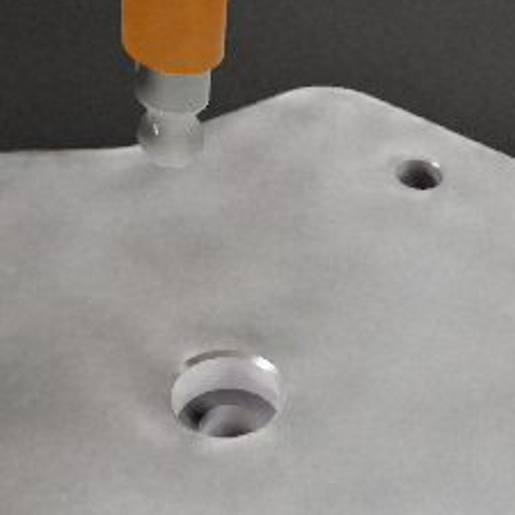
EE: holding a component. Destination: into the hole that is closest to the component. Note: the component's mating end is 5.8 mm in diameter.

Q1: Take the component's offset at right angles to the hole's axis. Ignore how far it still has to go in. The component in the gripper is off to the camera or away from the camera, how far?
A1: To the camera, 2.6 mm.
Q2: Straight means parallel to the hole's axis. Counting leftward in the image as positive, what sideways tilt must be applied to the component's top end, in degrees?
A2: 5°
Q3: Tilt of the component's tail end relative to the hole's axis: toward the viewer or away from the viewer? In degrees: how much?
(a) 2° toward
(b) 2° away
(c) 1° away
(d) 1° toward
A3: b
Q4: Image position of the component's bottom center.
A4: (170,154)
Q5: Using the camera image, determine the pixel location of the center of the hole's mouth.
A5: (226,393)
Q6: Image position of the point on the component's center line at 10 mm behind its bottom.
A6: (173,61)
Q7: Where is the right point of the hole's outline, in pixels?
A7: (281,390)
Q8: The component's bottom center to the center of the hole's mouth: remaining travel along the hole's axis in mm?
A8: 38.7 mm
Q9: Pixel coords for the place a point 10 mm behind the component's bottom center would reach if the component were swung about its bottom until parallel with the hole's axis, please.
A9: (162,63)
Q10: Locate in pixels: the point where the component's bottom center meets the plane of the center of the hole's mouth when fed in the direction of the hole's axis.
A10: (193,413)
